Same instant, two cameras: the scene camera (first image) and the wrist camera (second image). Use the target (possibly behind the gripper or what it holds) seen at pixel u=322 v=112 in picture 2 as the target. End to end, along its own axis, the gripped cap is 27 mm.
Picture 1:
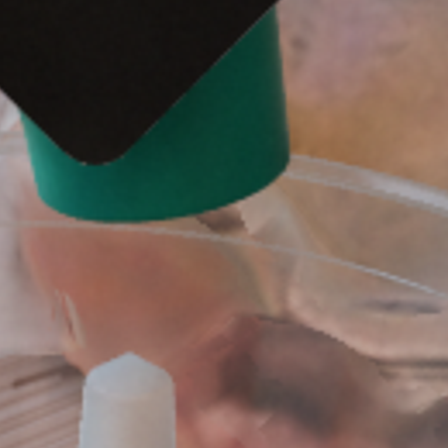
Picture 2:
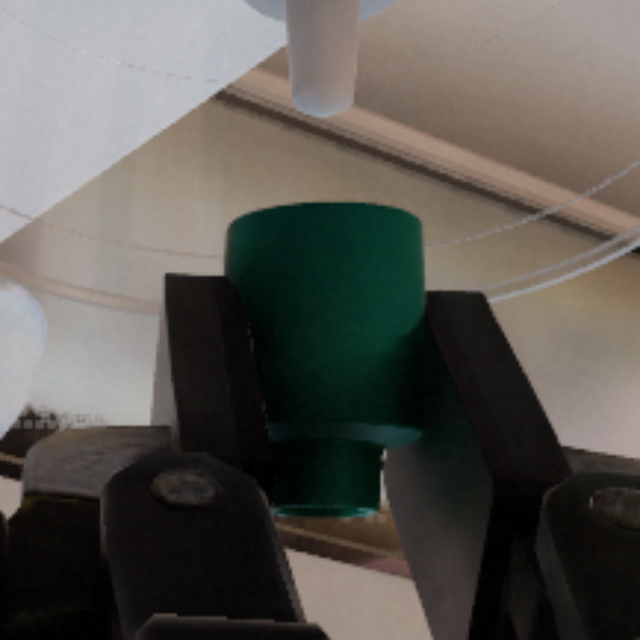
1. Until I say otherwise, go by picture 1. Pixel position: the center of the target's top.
(130, 360)
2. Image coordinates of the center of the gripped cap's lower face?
(164, 177)
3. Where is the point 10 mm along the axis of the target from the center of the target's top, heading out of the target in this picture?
(134, 220)
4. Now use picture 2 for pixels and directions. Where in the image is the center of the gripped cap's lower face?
(323, 222)
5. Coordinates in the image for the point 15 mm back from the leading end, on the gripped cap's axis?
(321, 379)
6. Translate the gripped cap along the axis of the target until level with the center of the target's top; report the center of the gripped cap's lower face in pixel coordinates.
(323, 103)
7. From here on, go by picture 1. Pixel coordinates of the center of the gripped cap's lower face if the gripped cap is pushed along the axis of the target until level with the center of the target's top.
(157, 361)
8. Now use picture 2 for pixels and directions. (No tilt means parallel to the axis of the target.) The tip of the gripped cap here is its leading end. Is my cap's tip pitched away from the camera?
No.
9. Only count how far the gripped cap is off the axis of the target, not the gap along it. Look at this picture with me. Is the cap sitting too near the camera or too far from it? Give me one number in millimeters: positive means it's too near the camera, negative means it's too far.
+1.9 mm
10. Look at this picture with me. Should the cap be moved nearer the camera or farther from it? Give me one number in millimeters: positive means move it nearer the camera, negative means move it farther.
-1.9 mm
